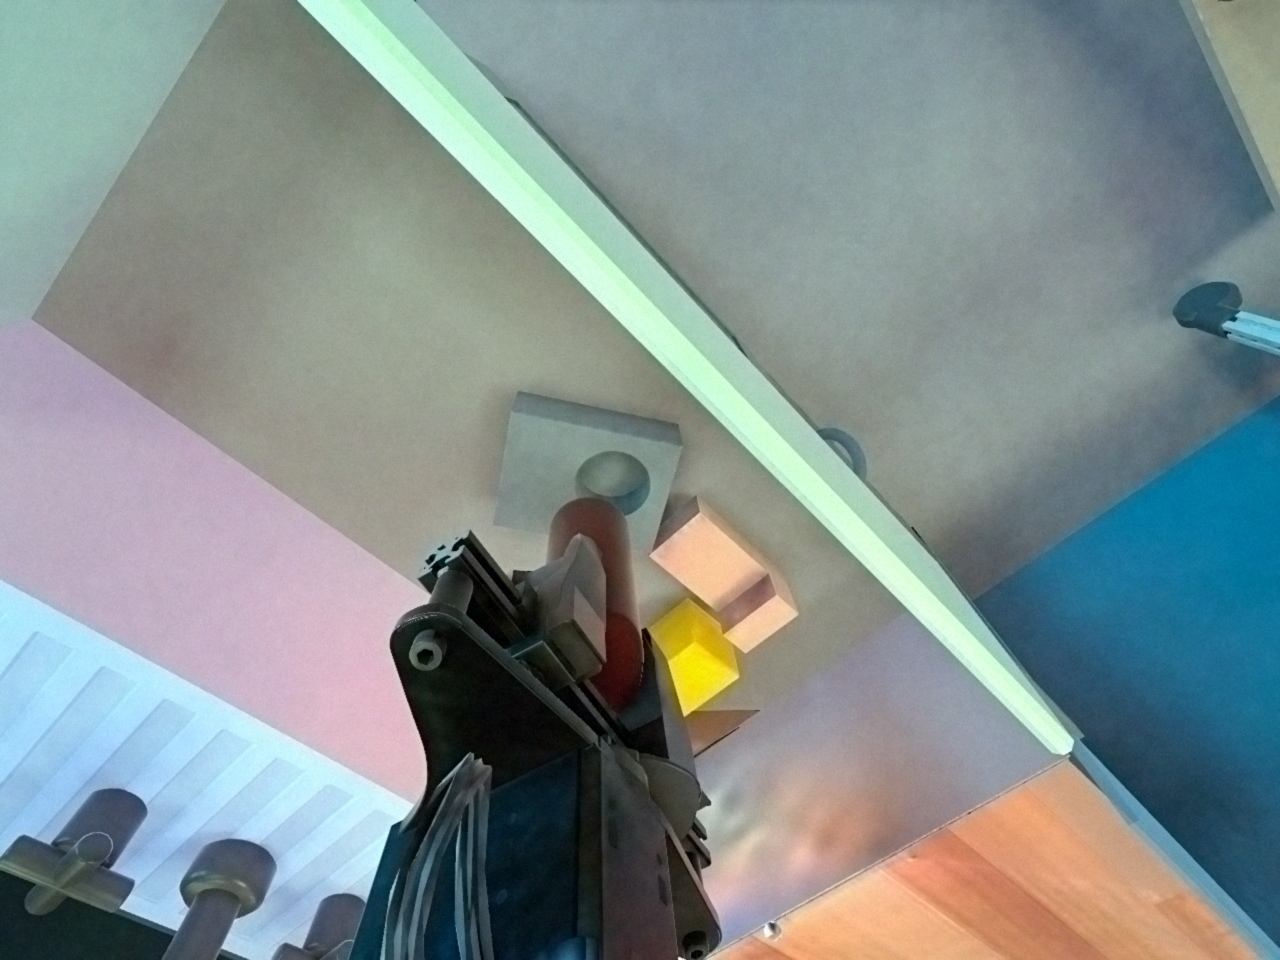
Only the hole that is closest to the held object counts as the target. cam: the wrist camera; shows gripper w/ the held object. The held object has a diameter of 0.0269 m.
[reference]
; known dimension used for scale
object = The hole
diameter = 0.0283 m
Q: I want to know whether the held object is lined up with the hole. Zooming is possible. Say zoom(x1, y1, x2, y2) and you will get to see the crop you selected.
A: zoom(520, 420, 700, 600)
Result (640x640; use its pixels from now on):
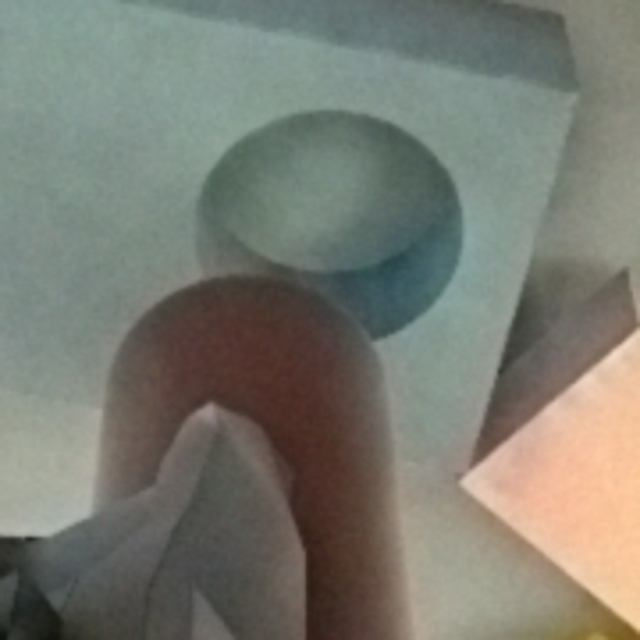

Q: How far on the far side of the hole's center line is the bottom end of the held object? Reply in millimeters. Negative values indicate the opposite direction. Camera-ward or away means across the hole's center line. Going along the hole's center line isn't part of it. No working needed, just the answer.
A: 4.1

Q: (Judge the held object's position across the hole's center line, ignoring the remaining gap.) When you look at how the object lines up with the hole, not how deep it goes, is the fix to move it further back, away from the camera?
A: No

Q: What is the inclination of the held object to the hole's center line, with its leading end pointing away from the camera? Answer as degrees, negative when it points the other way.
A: 4

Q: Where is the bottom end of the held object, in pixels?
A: [247, 398]

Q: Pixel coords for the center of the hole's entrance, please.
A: [329, 232]

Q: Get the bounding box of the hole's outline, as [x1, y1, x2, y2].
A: [193, 109, 464, 348]

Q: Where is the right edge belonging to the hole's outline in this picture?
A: [463, 235]

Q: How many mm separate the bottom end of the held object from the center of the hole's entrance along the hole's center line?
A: 26.4 mm

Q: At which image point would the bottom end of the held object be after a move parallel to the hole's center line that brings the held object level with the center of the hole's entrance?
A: [254, 264]
